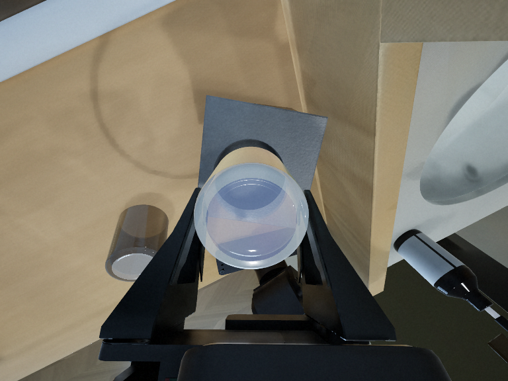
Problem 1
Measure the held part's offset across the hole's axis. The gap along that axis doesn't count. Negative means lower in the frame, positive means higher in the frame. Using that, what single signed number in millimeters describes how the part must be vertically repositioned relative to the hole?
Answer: +3.2 mm

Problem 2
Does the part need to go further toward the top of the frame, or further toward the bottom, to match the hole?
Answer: Further toward the top

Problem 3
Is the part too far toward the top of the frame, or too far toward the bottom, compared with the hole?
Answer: Too far toward the bottom
